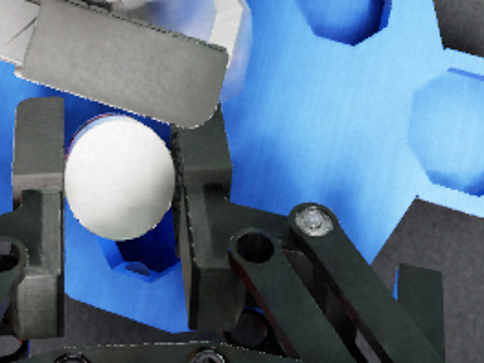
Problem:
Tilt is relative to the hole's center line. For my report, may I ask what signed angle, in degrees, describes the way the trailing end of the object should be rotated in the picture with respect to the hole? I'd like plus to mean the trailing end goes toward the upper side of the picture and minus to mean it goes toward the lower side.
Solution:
+4°

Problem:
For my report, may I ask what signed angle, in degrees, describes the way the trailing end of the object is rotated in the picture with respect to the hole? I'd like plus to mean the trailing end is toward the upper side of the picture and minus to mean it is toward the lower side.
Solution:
-4°

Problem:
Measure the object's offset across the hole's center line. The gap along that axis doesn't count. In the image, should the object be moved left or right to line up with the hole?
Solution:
Right

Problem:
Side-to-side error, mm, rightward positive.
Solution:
-5.6 mm

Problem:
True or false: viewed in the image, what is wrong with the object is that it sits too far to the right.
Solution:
False

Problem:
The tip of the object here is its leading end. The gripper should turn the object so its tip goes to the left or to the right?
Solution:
So the tip goes to the right.

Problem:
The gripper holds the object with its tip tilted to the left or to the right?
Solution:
The tip is tilted to the left.

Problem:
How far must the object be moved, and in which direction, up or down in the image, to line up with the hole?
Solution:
10.8 mm down

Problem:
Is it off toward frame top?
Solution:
Yes
